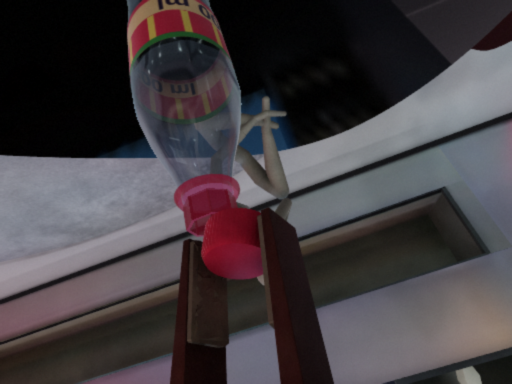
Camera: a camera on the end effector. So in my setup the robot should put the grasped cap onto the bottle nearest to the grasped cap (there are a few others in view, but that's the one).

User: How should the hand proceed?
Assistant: Tilt the grasped cap's back end 14° right and 14° away from the camera, pivoting on its leading end. Move the grasped cap 10.7 mm left and 4.3 mm away from the camera. Then slide it straight on.
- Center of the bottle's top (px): [213, 224]
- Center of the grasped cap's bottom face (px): [240, 230]
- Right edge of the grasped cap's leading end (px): [274, 229]
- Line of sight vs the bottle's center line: 65°
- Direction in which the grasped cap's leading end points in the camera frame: [0.00, -0.71, 0.70]
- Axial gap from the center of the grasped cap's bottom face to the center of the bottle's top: 7.6 mm
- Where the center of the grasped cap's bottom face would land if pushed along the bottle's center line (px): [236, 215]
